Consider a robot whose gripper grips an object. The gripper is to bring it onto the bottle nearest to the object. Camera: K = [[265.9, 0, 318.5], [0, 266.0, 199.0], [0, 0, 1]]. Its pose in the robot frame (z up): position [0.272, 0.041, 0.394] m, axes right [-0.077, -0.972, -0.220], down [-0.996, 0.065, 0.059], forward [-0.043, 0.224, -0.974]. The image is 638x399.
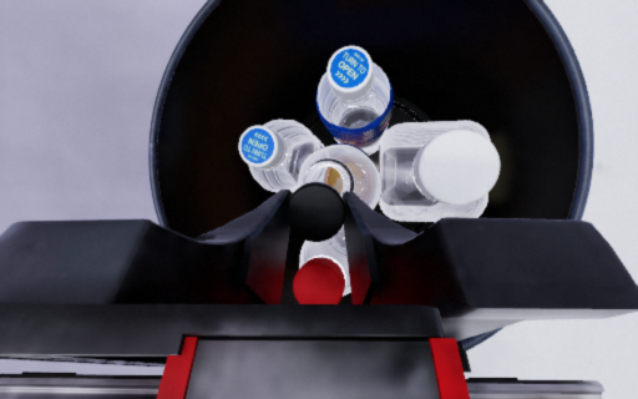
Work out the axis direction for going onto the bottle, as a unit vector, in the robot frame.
[0.00, 0.00, -1.00]
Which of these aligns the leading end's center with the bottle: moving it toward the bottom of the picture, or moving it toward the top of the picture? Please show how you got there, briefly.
Leading end at (316, 210), bottle at (323, 185)
Gap along the axis ≈ 5.2 mm
Pushed straight on, it lands at (318, 209)
Its miss has a component of 24.1 px toward the bottom of the picture
Scale that way ≈ 1.81 px/mm
Offset = 24.1 / 1.81 = 13.3 mm
=> Up
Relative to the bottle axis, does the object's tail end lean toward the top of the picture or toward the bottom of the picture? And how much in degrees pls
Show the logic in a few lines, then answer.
Leading end at (316, 210)
10 mm back along its center line: (315, 212)
If it were straight, that would be at (311, 211)
The difference has a component of 0.8 px toward the bottom of the picture
At about 2.0 px/mm, that's 0.8 / 2.0 = 0.4 mm
Its tail end leans asin(0.4 / 10) = 2° that way, so its leading end points toward the top of the picture
=> Down, 2 degrees
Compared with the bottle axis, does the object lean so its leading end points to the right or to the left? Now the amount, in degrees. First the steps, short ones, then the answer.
Leading end at (316, 210)
10 mm back along its center line: (315, 212)
If it were straight, that would be at (311, 211)
The difference has a component of 4.0 px to the right
At about 1.95 px/mm, that's 4.0 / 1.95 = 2.1 mm
Its tail end leans asin(2.1 / 10) = 12° that way, so its leading end points to the left
=> Left, 12 degrees
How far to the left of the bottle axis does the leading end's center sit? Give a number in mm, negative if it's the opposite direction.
2.7
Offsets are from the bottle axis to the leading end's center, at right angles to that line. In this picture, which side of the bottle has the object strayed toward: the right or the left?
It has strayed toward the left.
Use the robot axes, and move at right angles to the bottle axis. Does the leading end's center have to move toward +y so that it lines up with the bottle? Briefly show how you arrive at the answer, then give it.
Move to the right ≈ 2.7 mm, along [-0.08, -1.00, 0.00]
Move toward the bottom of the picture ≈ -13.3 mm, along [-1.00, 0.08, 0.00]
y: 2.7 × -1.0 + -13.3 × 0.08 = -3.8 mm
=> No
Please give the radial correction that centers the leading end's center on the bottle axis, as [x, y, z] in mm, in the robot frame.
[13.0, -3.8, 0.0]
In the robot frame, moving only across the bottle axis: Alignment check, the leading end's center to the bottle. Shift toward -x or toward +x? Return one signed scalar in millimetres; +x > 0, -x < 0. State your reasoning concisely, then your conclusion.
Move to the right ≈ 2.7 mm, along [-0.08, -1.00, 0.00]
Move toward the bottom of the picture ≈ -13.3 mm, along [-1.00, 0.08, 0.00]
x: 2.7 × -0.08 + -13.3 × -1.0 = 13.1 mm
=> 13.1
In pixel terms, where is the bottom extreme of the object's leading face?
(316, 237)
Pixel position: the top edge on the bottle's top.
(323, 162)
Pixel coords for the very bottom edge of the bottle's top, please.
(323, 207)
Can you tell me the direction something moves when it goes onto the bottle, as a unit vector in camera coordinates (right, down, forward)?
[0.22, -0.06, 0.97]
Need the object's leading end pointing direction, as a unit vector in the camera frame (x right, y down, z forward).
[0.02, -0.10, 0.99]
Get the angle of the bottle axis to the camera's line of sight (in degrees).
12 degrees
